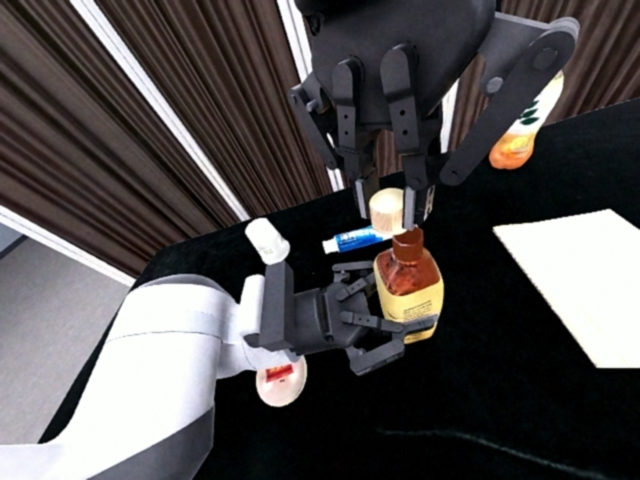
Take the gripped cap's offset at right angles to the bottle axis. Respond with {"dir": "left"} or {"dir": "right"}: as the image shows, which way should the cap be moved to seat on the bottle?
{"dir": "right"}
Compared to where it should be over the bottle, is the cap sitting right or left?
left
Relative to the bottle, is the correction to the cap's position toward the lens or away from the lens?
Toward the lens
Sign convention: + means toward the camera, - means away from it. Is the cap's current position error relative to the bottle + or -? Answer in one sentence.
The error is -.
